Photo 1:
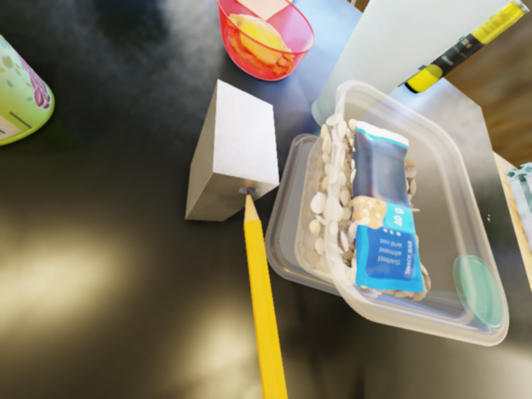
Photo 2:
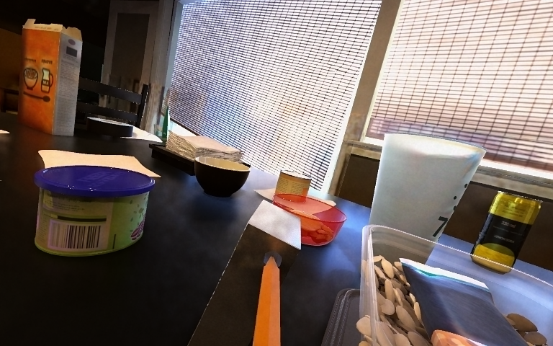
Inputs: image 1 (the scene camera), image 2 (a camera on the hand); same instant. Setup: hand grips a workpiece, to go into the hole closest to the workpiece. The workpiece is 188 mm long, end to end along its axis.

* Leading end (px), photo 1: [247, 189]
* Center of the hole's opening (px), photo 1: [248, 190]
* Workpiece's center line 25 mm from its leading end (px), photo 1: [254, 243]
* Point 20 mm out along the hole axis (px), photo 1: [249, 231]
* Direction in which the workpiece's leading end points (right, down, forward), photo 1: [-0.16, -0.92, 0.36]
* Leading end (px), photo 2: [271, 255]
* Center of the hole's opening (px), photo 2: [272, 259]
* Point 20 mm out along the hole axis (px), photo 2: [266, 284]
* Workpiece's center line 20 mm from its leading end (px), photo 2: [270, 277]
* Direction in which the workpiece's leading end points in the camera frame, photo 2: [0.01, -0.07, 1.00]
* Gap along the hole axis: 0.7 mm
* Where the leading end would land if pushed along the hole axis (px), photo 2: [272, 254]
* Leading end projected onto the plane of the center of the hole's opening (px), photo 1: [247, 188]
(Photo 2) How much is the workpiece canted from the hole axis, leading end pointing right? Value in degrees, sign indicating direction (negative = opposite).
-5
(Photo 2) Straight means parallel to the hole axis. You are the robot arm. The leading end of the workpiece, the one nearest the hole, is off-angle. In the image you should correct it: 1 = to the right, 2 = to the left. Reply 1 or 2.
1
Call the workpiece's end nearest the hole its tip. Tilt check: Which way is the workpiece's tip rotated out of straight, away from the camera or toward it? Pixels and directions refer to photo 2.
The tip is rotated 4° away from the camera.
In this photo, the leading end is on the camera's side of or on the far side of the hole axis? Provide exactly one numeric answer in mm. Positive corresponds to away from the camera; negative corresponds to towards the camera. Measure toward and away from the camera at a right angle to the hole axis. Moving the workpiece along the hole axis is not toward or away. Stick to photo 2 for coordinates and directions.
-2.4
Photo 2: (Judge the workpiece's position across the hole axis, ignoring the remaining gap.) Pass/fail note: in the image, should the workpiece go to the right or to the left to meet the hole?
To the right
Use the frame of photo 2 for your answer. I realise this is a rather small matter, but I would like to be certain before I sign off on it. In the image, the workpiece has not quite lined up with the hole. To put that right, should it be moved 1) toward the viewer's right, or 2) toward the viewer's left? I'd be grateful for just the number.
1
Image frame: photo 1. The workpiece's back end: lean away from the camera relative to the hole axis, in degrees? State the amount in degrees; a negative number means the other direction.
-3
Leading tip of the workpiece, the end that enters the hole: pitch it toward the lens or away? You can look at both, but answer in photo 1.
Toward the lens
